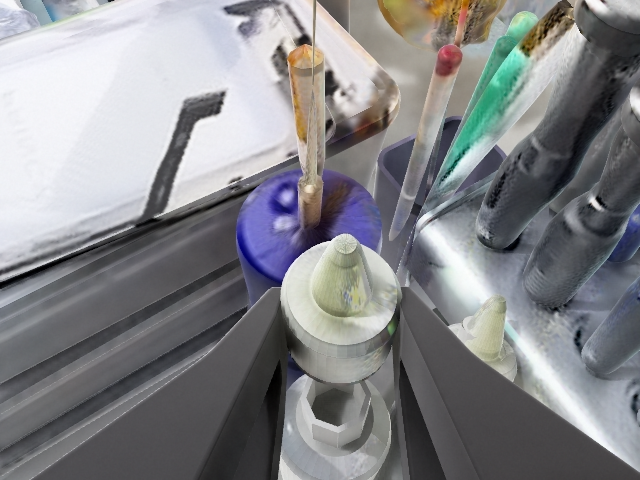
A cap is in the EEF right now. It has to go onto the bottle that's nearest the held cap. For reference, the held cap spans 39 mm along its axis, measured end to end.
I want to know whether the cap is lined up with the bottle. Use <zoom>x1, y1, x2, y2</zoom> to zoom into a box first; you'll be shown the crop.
<zoom>220, 190, 510, 480</zoom>
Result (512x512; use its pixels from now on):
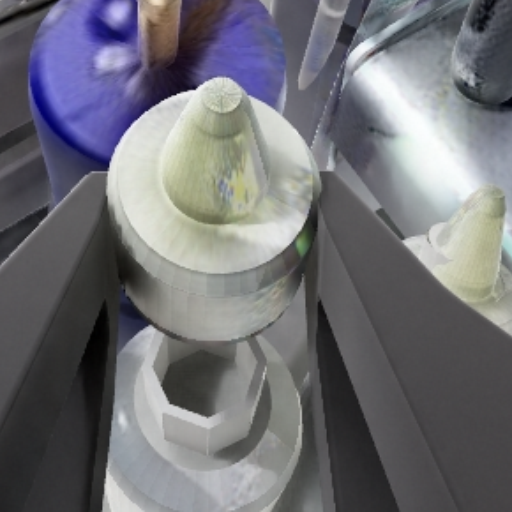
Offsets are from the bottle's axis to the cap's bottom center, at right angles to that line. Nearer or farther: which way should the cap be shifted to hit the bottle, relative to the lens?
Nearer
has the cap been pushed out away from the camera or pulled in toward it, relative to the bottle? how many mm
pushed out away from the camera, 3.7 mm
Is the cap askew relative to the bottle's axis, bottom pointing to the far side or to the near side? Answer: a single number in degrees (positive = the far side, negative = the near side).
1
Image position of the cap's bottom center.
x=207, y=254
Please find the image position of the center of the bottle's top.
x=204, y=364
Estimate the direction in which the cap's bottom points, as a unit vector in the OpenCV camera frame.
[0.02, 0.50, 0.86]
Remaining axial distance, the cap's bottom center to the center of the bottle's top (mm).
33.2 mm
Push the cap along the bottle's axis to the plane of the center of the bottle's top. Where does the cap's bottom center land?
x=205, y=339
